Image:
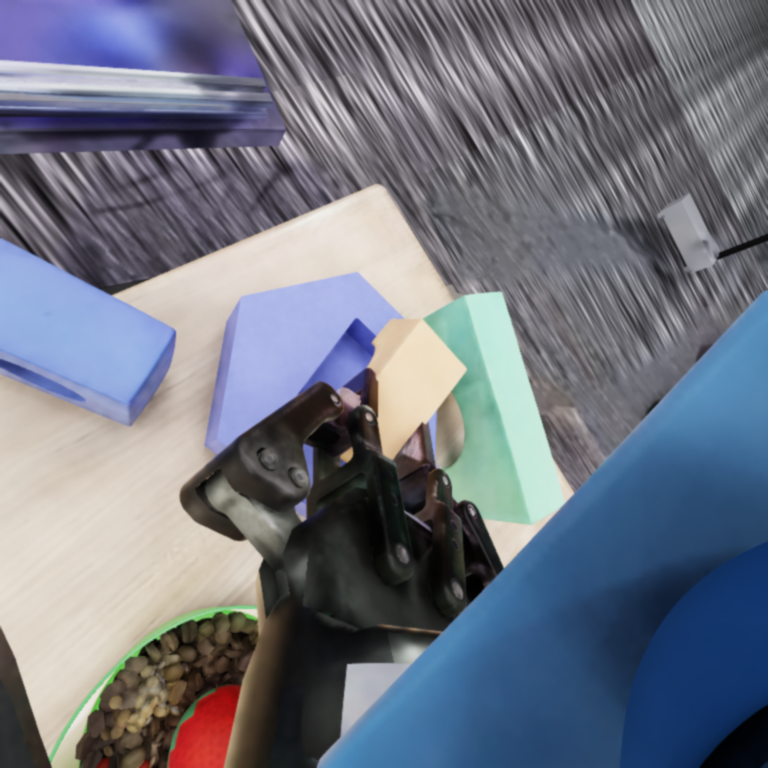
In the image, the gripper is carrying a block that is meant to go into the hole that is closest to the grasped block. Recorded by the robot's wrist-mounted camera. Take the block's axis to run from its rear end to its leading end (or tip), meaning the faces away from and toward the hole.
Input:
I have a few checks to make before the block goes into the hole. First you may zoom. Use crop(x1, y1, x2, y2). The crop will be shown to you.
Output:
crop(210, 270, 470, 530)
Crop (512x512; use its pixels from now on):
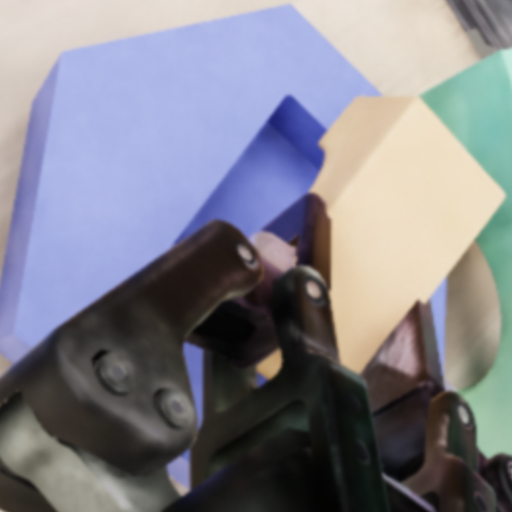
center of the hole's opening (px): (270, 232)
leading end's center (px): (319, 236)
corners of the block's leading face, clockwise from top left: (356, 94), (438, 177), (282, 376), (185, 301)
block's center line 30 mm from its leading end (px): (362, 254)
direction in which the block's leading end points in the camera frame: [-0.40, -0.14, 0.91]
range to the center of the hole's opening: 24.6 cm
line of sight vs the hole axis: 28°
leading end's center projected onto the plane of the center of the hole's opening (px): (296, 244)
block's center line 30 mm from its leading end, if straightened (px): (374, 215)
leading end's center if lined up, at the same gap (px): (292, 222)
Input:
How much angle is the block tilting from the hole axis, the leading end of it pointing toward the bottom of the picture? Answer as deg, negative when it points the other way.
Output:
-16
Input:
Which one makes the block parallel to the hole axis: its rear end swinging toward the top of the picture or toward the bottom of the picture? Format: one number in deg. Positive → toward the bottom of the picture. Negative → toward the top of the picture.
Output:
-16
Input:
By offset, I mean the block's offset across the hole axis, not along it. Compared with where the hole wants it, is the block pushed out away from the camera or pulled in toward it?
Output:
Pushed out
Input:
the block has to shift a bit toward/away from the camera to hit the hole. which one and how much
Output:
toward, 7 mm
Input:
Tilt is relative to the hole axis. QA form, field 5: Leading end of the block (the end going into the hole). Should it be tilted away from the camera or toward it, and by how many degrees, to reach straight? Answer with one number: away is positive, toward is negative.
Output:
-14°
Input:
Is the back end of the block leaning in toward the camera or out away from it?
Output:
toward
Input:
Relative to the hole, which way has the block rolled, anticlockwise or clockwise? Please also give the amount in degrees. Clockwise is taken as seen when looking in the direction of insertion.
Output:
anticlockwise, 2°
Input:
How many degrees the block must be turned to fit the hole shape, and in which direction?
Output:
2° clockwise
